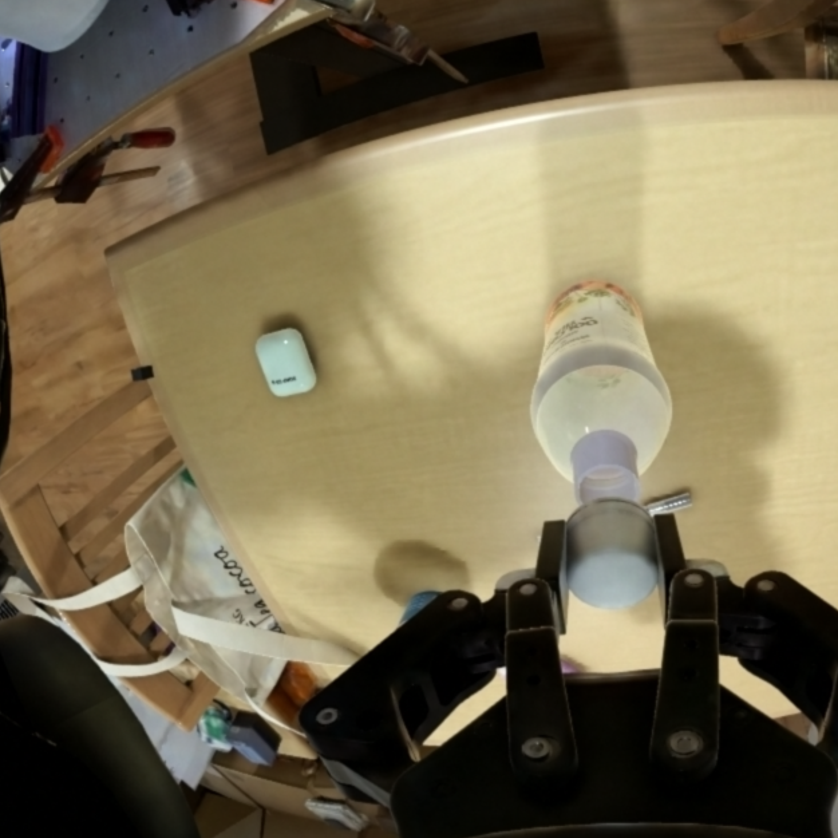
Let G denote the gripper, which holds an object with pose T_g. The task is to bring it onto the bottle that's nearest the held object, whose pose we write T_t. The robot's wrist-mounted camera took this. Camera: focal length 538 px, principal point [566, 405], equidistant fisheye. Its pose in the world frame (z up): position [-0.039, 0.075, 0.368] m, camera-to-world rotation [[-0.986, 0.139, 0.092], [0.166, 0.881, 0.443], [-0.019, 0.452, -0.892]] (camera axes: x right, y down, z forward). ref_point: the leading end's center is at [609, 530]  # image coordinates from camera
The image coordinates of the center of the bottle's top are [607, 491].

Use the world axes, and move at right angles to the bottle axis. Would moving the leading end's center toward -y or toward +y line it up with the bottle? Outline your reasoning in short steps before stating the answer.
Move to the right ≈ 0.5 mm, along [-1.00, 0.06, 0.00]
Move away from the viewer ≈ -3.2 mm, along [0.06, 1.00, 0.00]
y: 0.5 × 0.06 + -3.2 × 1.0 = -3.2 mm
=> -y
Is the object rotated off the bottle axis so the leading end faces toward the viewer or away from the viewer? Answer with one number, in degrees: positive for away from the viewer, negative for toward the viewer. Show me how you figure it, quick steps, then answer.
If it were straight, the object would be seen about 40° from end-on
It's seen about 42° from end-on
Its back end leans 42 - 40 = 2° away from the viewer, so its leading end points toward the viewer
=> -2
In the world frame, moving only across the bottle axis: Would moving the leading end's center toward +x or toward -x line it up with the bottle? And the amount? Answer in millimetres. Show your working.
Move to the right ≈ 0.5 mm, along [-1.00, 0.06, 0.00]
Move away from the viewer ≈ -3.2 mm, along [0.06, 1.00, 0.00]
x: 0.5 × -1.0 + -3.2 × 0.06 = -0.7 mm
=> -x, 0.7 mm
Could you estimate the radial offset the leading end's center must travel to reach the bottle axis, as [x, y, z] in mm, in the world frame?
[-0.7, -3.2, 0.0]
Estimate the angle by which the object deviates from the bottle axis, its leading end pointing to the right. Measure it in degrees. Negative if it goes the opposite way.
1
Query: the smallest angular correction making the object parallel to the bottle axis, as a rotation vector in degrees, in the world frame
[1, -1, 0]
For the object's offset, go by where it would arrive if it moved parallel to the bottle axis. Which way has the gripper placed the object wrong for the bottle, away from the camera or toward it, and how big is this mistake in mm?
Away from the camera, 3.2 mm.
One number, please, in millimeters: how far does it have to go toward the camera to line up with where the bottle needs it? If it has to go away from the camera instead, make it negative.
+3.2 mm
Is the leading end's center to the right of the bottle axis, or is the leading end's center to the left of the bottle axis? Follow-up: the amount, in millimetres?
left, 0.5 mm
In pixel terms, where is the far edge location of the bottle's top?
[609, 518]
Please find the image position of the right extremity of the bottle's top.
[641, 489]
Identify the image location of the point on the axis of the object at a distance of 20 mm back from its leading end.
[610, 572]
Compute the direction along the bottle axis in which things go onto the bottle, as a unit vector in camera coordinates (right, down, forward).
[0.02, -0.45, 0.89]
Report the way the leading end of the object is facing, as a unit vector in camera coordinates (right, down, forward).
[0.04, -0.47, 0.88]
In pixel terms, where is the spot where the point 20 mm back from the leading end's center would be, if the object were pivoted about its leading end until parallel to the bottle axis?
[612, 571]
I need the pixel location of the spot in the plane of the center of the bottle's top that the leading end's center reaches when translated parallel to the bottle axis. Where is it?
[606, 498]
